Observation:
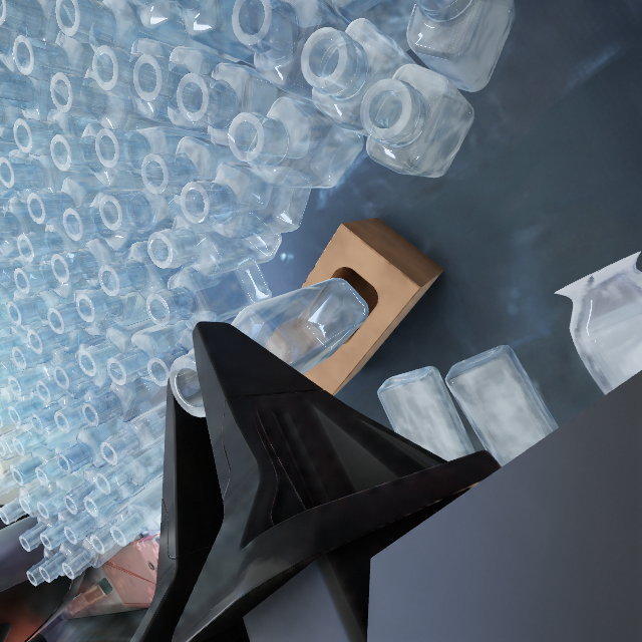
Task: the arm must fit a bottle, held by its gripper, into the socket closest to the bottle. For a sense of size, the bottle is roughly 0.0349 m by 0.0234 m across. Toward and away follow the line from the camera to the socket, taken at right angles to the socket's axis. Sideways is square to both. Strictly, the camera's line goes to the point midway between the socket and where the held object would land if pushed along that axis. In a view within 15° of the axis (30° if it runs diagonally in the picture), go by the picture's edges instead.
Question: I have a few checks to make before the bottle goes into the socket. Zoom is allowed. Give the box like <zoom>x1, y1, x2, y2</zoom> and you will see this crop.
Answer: <zoom>130, 130, 500, 500</zoom>
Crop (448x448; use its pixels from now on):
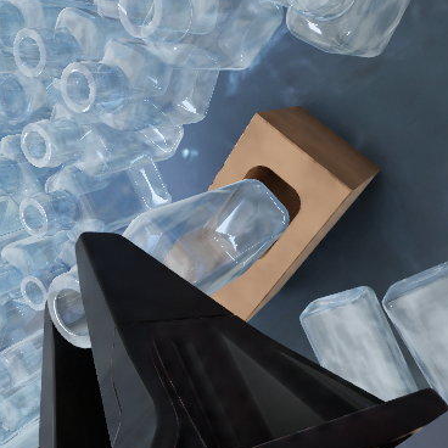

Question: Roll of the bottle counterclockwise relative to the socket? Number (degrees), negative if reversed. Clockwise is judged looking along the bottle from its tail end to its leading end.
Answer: -5.6

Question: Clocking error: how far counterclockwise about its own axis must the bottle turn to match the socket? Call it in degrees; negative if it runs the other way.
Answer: 5.6

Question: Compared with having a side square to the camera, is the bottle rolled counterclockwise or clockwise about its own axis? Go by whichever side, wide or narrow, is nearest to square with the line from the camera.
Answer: Counterclockwise

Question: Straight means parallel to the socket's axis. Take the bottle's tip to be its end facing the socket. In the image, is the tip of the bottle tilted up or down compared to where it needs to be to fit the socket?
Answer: down

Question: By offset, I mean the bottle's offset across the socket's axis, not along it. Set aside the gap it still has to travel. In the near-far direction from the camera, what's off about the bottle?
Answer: It's too near the camera.

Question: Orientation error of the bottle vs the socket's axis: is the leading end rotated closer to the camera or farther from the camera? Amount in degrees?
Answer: Closer, 1.5°

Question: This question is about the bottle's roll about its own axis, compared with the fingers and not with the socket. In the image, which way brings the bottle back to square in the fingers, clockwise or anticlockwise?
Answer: anticlockwise

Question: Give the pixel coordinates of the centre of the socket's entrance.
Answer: [256, 214]

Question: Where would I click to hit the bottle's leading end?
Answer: [247, 226]

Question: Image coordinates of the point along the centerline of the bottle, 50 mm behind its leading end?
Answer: [160, 269]

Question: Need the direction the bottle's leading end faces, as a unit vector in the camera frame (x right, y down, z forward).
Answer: [0.51, -0.25, 0.83]

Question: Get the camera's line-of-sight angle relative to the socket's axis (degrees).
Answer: 29.1°

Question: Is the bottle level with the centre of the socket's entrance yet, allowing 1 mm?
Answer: No

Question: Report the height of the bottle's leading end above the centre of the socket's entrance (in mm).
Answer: 18.3 mm

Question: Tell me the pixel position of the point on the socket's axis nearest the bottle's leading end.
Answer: [235, 226]

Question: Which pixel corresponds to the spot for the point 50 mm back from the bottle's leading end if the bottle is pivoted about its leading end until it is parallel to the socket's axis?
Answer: [167, 274]

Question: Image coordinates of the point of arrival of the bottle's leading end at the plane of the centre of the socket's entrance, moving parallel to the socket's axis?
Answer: [267, 213]
